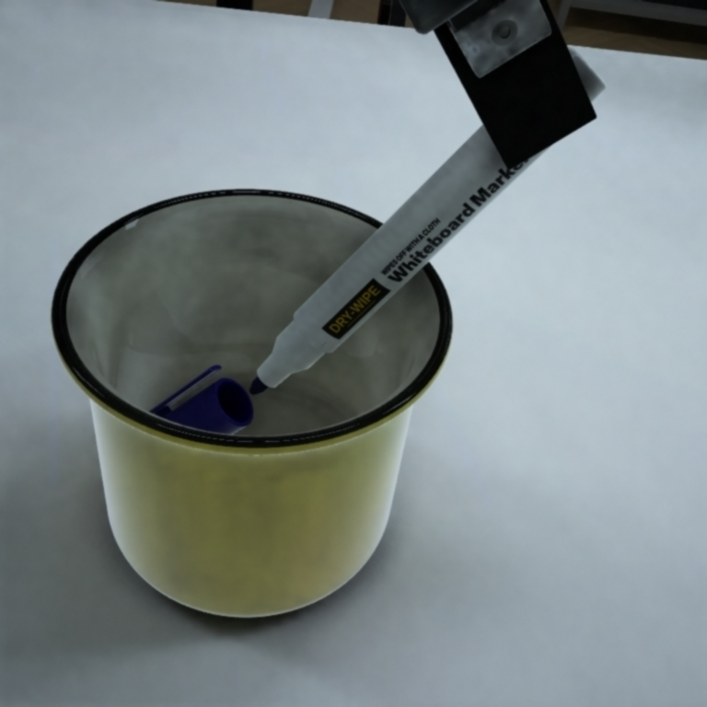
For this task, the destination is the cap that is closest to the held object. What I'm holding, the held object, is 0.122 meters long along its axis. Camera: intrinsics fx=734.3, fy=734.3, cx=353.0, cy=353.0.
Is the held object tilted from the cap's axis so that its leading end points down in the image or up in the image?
down

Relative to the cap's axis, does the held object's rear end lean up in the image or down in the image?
up

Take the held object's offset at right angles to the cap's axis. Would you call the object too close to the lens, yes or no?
No

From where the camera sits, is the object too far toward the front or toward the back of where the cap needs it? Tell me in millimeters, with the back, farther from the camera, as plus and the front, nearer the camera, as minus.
+2.6 mm

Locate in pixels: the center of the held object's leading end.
(251, 393)

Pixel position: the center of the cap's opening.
(234, 401)

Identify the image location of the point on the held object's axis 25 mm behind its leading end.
(306, 339)

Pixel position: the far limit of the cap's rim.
(246, 394)

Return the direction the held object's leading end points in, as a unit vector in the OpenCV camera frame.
[-0.67, 0.61, 0.42]

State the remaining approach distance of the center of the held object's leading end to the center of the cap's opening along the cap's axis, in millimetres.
4.6 mm

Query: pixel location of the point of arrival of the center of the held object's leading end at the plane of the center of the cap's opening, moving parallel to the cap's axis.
(239, 400)

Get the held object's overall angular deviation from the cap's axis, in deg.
11
